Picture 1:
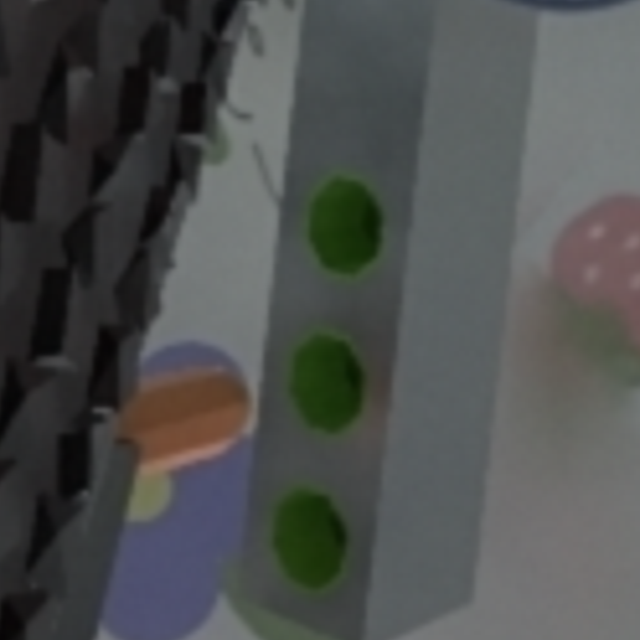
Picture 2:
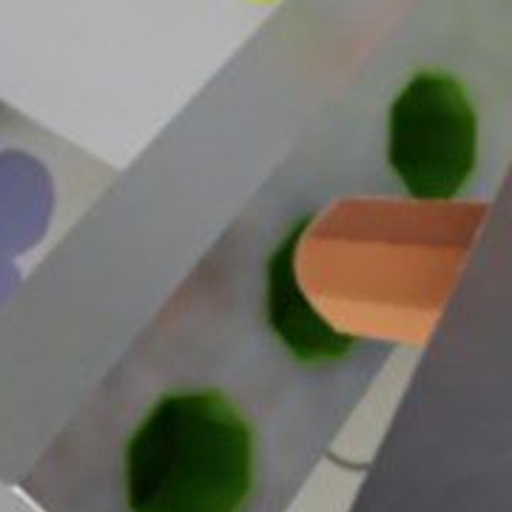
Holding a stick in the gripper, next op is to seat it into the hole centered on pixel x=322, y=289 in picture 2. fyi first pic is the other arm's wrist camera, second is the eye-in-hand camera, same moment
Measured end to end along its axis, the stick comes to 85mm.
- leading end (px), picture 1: [233, 403]
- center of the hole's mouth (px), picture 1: [326, 382]
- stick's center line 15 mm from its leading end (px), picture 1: [178, 417]
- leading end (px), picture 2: [324, 260]
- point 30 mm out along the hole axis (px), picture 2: [479, 309]
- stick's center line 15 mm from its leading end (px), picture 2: [407, 269]
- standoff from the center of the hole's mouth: 13.9 mm
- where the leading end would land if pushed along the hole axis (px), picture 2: [257, 252]
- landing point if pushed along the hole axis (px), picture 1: [281, 390]
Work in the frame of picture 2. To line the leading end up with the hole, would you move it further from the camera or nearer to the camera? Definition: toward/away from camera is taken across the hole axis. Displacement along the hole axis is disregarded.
further
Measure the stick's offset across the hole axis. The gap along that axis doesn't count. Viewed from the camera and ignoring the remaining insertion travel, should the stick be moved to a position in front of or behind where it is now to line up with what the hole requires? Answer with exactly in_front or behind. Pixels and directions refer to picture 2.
behind
